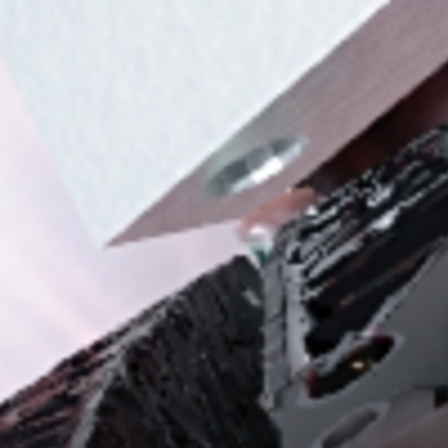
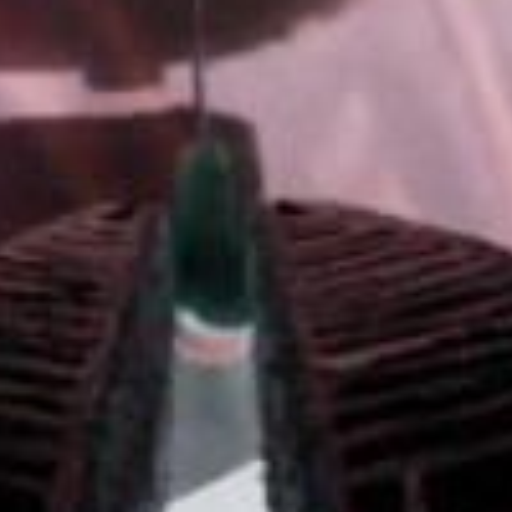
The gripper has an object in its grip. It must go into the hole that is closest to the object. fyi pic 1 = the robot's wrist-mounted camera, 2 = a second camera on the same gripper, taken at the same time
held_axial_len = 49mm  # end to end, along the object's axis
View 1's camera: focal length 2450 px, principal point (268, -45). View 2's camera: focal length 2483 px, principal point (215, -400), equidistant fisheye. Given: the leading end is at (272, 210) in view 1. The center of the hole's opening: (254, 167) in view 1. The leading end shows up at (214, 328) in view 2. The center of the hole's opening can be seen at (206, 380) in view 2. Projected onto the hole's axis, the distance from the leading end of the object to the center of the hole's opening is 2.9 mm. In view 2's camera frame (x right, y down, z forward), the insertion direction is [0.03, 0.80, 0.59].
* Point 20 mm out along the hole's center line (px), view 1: (382, 404)
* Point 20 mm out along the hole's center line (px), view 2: (197, 216)
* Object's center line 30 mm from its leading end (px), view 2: (195, 52)
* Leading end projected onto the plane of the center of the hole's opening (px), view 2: (215, 350)
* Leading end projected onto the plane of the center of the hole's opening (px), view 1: (255, 178)
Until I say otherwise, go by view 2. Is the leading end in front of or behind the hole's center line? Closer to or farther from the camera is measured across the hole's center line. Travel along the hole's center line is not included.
Behind
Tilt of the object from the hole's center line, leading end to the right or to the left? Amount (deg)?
Right, 0.9°
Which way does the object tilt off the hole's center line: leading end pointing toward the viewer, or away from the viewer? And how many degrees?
Toward, 2.0°
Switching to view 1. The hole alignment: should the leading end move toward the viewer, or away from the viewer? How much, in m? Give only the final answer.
Toward, 0.0030 m
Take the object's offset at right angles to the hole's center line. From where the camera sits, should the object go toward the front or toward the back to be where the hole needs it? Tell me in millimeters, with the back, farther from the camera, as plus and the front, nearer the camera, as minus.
-3.0 mm
